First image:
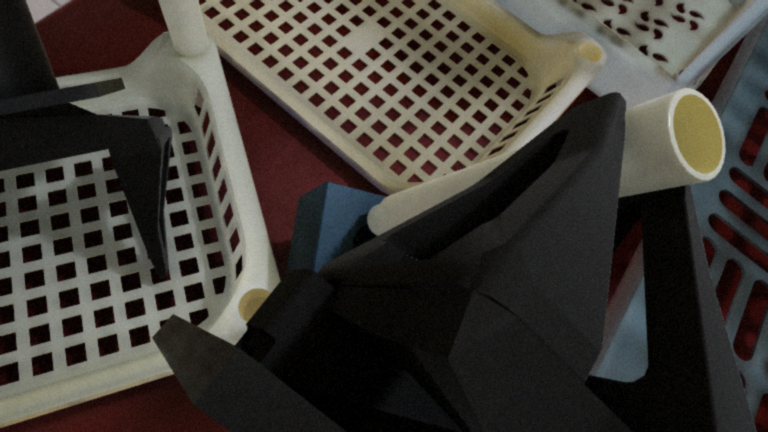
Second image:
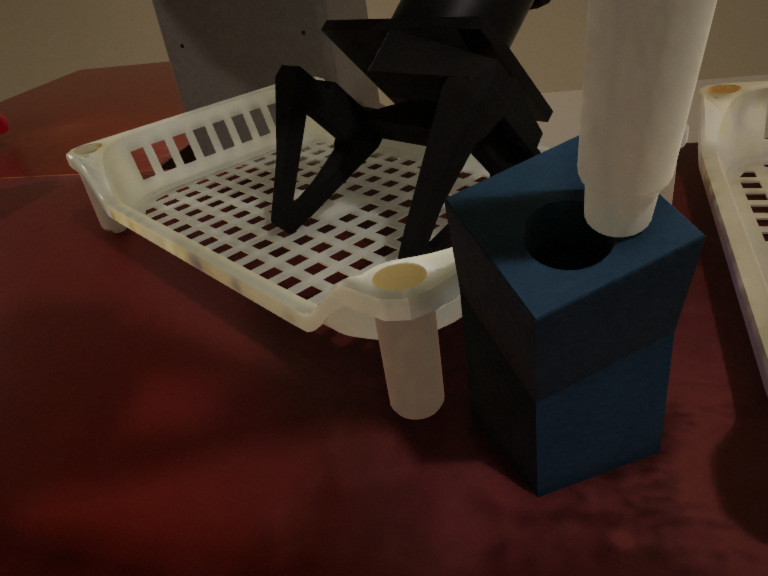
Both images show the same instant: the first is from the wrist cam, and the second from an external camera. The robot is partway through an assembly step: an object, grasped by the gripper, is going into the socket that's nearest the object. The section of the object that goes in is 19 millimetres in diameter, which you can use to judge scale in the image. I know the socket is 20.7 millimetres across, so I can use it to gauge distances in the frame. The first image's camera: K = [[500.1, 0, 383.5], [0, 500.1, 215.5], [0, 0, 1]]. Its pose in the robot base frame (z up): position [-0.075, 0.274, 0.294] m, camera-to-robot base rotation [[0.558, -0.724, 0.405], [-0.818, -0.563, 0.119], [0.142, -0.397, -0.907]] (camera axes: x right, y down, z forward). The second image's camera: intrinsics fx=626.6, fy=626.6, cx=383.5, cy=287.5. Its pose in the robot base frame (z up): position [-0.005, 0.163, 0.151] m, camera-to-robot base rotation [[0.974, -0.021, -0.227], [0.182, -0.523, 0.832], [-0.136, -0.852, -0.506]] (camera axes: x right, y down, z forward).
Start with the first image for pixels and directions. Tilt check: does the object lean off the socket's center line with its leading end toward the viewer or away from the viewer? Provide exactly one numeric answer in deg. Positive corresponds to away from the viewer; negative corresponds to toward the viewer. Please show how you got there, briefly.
If it were straight, the object would be seen about 28° from end-on
It's seen about 29° from end-on
Its tail end leans 29 - 28 = 1° away from the viewer, so its leading end points toward the viewer
So: -1
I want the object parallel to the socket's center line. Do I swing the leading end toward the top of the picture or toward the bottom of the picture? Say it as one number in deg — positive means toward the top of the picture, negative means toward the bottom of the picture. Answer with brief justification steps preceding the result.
Leading end at (381, 220)
50 mm back along its center line: (444, 203)
If it were straight, that would be at (442, 202)
The difference has a component of 1.2 px toward the bottom of the picture
At about 2.71 px/mm, that's 1.2 / 2.71 = 0.4 mm
Its tail end leans asin(0.4 / 50) = 0° that way
So: 0
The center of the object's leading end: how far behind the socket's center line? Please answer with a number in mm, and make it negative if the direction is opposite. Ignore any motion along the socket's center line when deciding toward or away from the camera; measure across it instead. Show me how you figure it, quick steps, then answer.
The first image: leading end at (381, 220), socket at (374, 245)
The second image: leading end at (617, 212), socket at (568, 233)
Let g be the gap along the axis, d the offset away from the first image's camera, and s the offset downward in the first image
s ≈ -10.3 mm
In the first image it looks 5.7 mm out along the axis: 0.45 g + 0.89 d + 0.05 s = 5.7
In the second image it looks 5.3 mm out along the axis: 0.64 g - 0.39 d - 0.66 s = 5.3
Solving: g = 1.5 mm, d = 6.2 mm
So: 6.2
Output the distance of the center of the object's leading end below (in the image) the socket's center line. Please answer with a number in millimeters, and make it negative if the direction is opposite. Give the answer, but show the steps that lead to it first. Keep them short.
Leading end at (381, 220), socket at (374, 245)
Gap along the axis ≈ 1.3 mm
Pushed straight in, it lands at (380, 220)
Its miss has a component of 22.7 px toward the top of the picture
Scale that way ≈ 2.2 px/mm
Offset = 22.7 / 2.2 = 10.3 mm
So: -10.3
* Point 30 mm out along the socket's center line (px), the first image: (407, 239)
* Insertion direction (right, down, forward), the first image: [-0.46, 0.14, 0.88]
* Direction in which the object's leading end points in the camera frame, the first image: [-0.47, 0.13, 0.87]
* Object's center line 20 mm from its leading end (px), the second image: (627, 147)
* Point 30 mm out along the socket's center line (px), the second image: (573, 133)
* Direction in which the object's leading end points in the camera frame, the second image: [0.20, 0.56, 0.80]
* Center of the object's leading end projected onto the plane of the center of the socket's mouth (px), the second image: (617, 215)
